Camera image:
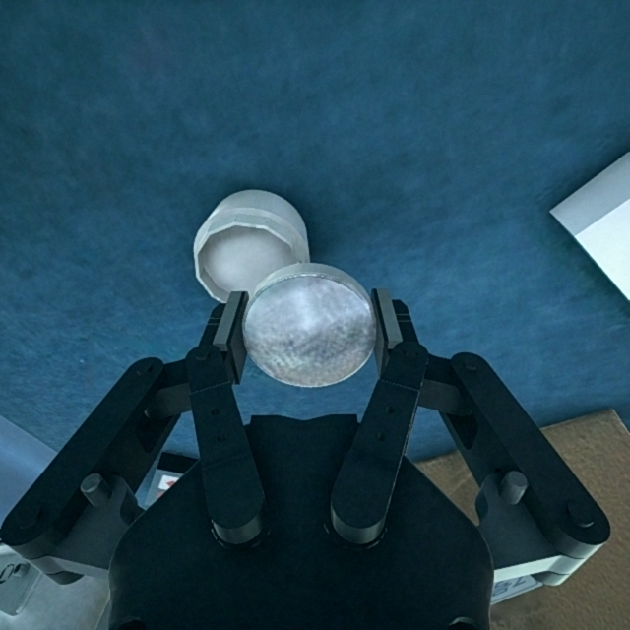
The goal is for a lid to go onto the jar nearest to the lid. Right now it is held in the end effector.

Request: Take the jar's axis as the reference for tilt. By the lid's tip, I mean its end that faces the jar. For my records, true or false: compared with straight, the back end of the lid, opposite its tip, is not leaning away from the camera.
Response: True
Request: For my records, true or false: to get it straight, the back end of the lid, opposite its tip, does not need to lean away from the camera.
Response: False
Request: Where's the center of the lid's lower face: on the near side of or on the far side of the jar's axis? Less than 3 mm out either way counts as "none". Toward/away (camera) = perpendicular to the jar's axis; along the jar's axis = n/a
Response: Far side
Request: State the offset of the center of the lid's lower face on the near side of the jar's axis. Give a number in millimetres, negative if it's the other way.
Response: -8.3
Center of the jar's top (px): (249, 272)
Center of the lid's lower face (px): (310, 321)
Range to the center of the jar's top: 16.9 cm
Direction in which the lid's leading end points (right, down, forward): [0.02, -0.50, 0.87]
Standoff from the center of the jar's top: 18.0 mm
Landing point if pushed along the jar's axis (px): (311, 295)
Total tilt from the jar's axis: 13 degrees
